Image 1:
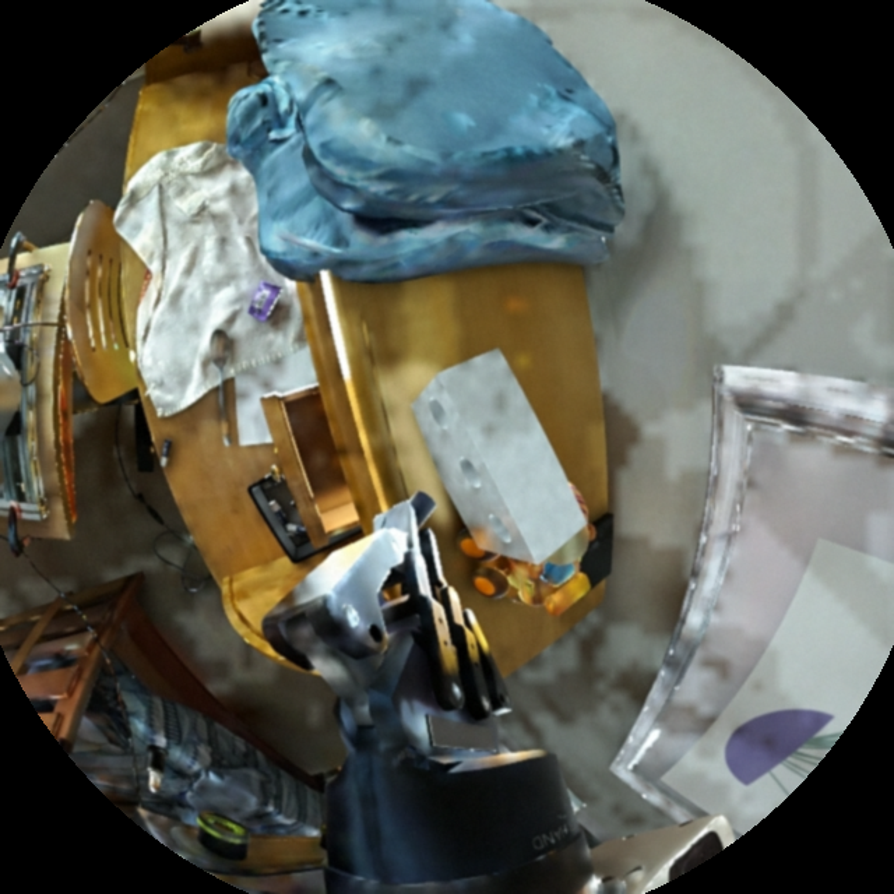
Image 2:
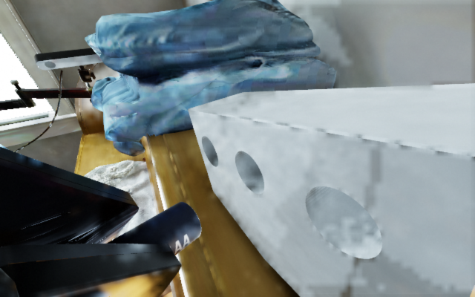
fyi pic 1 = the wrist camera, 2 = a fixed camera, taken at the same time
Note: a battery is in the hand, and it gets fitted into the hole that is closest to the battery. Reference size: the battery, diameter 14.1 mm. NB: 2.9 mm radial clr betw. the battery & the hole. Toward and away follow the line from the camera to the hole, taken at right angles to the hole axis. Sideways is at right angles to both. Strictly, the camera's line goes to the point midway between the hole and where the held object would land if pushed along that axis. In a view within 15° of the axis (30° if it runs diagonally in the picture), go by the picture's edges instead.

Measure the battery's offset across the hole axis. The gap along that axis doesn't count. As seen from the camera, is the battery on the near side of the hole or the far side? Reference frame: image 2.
far
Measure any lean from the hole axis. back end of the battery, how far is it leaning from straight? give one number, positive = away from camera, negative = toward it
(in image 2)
-21°
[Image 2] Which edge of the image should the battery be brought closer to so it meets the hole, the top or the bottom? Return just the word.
top
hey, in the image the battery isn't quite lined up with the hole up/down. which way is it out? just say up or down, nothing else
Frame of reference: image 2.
down
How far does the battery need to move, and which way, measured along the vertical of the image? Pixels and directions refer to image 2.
4.3 mm toward the top
